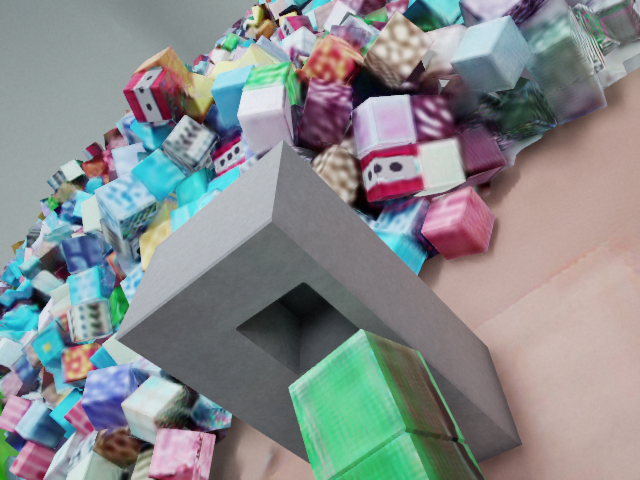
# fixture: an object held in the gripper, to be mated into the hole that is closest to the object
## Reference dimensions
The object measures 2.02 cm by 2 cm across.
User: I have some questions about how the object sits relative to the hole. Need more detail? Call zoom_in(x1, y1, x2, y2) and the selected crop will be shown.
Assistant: zoom_in(130, 120, 490, 480)
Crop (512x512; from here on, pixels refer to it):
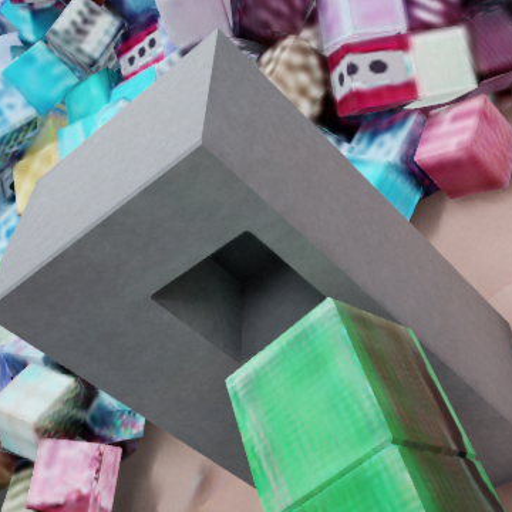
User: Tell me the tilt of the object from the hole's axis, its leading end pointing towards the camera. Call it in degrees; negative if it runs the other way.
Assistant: 11
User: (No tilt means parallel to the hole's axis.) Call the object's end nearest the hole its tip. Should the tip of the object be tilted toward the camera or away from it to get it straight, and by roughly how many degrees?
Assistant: Away from the camera, 11°
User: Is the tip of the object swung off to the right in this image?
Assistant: No.
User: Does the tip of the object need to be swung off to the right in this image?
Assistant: Yes.
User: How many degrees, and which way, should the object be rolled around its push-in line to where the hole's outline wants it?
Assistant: 4° clockwise.
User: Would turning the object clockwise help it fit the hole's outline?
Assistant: Yes.
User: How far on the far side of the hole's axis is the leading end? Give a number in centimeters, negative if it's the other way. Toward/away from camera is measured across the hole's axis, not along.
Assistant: -0.65
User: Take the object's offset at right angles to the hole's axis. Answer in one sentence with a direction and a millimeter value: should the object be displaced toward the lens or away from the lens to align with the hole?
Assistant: It should be displaced 6.5 mm away from the lens.
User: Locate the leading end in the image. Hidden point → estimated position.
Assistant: (320, 352)
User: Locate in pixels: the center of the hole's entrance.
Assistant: (242, 301)
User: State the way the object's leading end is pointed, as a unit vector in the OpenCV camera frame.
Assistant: [-0.29, -0.68, 0.67]
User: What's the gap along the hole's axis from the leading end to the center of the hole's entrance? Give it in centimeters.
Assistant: 1.65 cm
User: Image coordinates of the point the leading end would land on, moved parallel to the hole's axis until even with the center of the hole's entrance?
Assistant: (314, 271)
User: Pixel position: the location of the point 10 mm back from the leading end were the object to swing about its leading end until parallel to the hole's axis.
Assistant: (324, 413)
